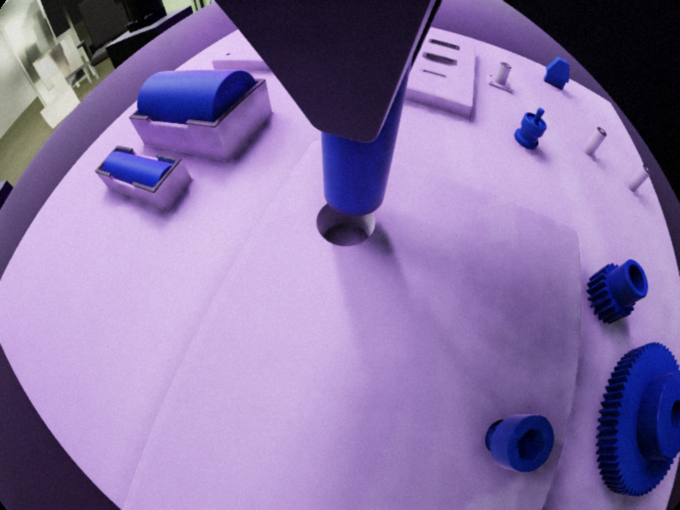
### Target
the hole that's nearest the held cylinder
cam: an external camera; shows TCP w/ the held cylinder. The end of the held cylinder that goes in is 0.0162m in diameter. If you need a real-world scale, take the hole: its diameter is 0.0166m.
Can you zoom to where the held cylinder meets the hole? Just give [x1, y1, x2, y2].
[260, 110, 430, 280]
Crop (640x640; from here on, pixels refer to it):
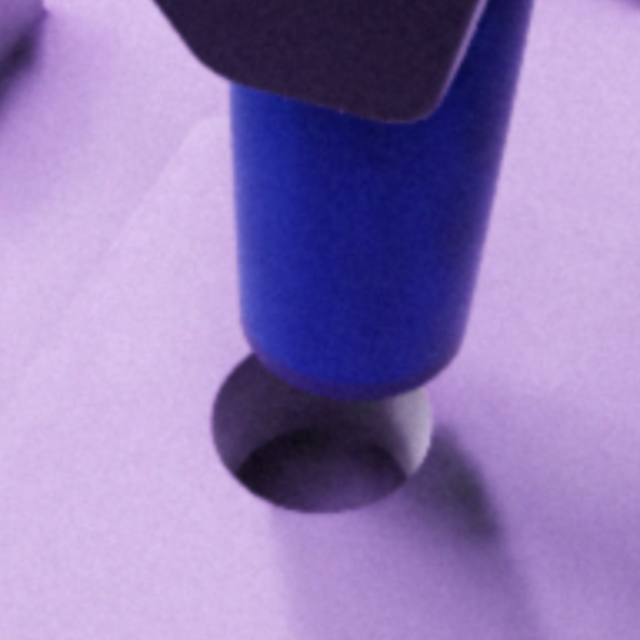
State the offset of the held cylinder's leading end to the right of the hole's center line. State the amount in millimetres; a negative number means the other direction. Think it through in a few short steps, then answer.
Lower end at (353, 312), hole at (321, 417)
Gap along the axis ≈ 10.2 mm
Pushed straight in, it lands at (349, 397)
Its miss has a component of 27.5 px to the right
Scale that way ≈ 12.91 px/mm
Offset = 27.5 / 12.91 = 2.1 mm
Final answer: 2.1
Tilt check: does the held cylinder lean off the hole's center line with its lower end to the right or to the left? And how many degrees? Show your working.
Lower end at (353, 312)
10 mm back along its center line: (361, 211)
If it were straight, that would be at (357, 211)
The difference has a component of 3.6 px to the right
At about 15.83 px/mm, that's 3.6 / 15.83 = 0.2 mm
Its rear end leans asin(0.2 / 10) = 1° that way, so its lower end points to the left
Final answer: left, 1°
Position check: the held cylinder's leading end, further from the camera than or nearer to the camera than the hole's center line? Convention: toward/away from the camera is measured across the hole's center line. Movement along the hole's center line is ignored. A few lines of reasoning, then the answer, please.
Lower end at (353, 312), hole at (321, 417)
Gap along the axis ≈ 10.2 mm
Pushed straight in, it lands at (349, 397)
Its miss has a component of 21.4 px further from the camera
Scale that way ≈ 10.49 px/mm
Offset = 21.4 / 10.49 = 2.0 mm
Final answer: further
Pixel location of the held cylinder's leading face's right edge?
(467, 318)
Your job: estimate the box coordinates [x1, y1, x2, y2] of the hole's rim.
[212, 334, 431, 511]
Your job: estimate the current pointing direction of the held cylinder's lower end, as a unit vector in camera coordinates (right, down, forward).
[-0.01, 0.47, 0.88]
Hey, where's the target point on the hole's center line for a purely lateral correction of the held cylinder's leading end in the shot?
(322, 334)
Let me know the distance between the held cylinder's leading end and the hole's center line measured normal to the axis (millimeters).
3.0 mm
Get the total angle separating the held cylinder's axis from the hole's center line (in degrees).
1°
